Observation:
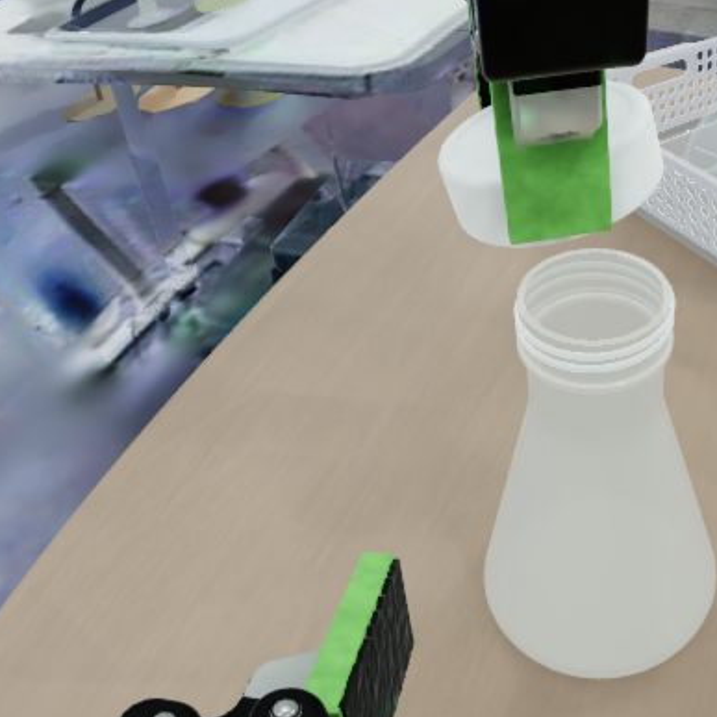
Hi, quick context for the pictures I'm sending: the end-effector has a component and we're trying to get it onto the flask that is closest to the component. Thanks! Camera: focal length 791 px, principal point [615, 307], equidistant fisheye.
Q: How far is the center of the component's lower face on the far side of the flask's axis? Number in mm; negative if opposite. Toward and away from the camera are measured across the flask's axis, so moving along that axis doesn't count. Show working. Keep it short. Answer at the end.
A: Bottom at [559, 187], flask at [594, 292]
Gap along the axis ≈ 39.5 mm
Pushed straight on, it lands at [565, 306]
Its miss has a component of 12.4 px to the near side
Scale that way ≈ 2.18 px/mm
Offset = 12.4 / 2.18 = 5.7 mm
=> -5.7

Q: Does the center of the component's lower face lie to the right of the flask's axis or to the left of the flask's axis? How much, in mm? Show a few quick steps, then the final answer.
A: Bottom at [559, 187], flask at [594, 292]
Gap along the axis ≈ 39.5 mm
Pushed straight on, it lands at [565, 306]
Its miss has a component of 29.9 px left
Scale that way ≈ 3.45 px/mm
Offset = 29.9 / 3.45 = 8.7 mm
=> 8.7 mm left

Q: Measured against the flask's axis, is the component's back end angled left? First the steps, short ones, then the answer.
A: Bottom at [559, 187]
10 mm back along its center line: [549, 153]
If it were straight, that would be at [558, 153]
The difference has a component of 8.6 px left
At about 3.99 px/mm, that's 8.6 / 3.99 = 2.2 mm
Its back end leans asin(2.2 / 10) = 13° that way, so its bottom points right
=> Yes
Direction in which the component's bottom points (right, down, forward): [0.22, 0.76, 0.61]
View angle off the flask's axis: 51°
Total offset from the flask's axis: 10.4 mm
